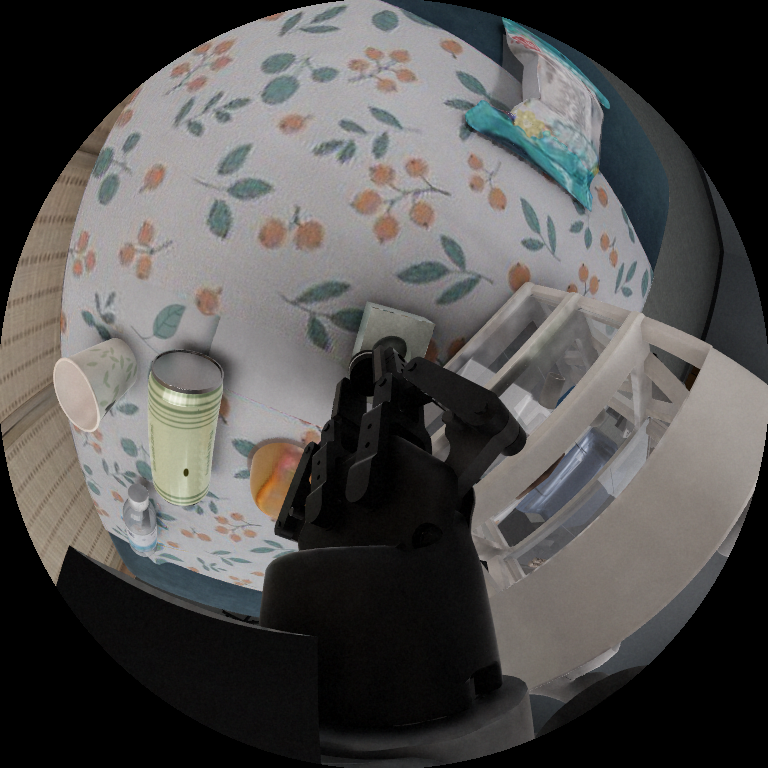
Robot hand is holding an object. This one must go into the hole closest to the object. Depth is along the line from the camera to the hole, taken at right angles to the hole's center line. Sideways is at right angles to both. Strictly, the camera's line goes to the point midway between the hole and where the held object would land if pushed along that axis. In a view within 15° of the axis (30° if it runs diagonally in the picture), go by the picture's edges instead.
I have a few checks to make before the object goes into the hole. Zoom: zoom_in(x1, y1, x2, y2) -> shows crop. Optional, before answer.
zoom_in(270, 250, 440, 420)
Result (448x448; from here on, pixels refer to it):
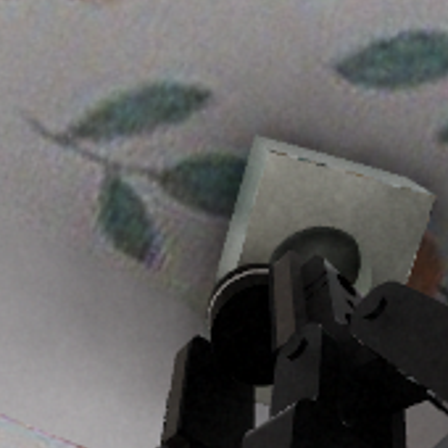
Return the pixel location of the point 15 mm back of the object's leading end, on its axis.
[263, 329]
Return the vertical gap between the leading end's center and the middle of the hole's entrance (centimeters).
1.04
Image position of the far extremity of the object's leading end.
[276, 346]
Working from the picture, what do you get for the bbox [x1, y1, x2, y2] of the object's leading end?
[207, 261, 303, 352]
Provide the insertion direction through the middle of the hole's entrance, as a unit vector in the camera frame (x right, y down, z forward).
[-0.19, -0.43, 0.88]
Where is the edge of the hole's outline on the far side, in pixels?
[339, 324]
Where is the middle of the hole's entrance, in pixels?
[318, 279]
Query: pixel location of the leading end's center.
[255, 307]
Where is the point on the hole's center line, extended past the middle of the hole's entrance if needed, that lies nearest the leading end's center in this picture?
[326, 292]
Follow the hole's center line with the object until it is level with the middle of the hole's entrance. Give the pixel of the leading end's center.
[251, 294]
